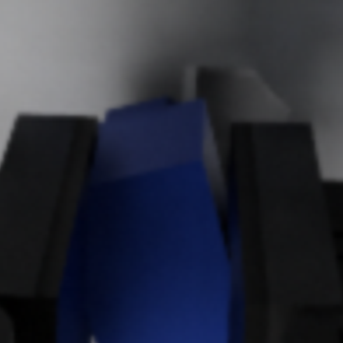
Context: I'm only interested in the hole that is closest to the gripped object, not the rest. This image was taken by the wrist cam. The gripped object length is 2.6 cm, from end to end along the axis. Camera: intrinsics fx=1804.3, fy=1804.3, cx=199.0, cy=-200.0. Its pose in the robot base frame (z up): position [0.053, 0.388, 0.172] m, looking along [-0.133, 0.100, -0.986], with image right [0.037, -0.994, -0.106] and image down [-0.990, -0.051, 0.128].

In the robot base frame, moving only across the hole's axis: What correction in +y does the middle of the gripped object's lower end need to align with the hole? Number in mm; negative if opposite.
-6.0

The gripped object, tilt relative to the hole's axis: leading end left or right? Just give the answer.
left

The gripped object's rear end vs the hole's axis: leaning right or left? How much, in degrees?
6° right

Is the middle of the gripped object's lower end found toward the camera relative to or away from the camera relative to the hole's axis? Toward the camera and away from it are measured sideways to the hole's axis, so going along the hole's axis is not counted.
away

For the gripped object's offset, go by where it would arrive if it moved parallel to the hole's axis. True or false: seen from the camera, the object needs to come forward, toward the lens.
True

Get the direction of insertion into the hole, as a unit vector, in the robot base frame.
[0.00, 0.00, -1.00]

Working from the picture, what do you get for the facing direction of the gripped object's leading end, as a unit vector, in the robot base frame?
[0.01, 0.10, -0.99]

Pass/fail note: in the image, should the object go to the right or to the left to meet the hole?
To the right

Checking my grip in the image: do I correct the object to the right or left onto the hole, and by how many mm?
Right, 5.5 mm

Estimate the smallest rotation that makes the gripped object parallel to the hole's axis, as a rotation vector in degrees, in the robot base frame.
[-6, 1, 0]
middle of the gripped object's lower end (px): (168, 181)
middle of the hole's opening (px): (233, 163)
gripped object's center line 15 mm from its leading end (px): (163, 242)
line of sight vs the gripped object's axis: 20°
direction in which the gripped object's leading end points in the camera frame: [0.01, -0.14, 0.99]
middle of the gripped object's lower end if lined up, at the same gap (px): (231, 171)
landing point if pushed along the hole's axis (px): (170, 173)
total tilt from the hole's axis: 6°
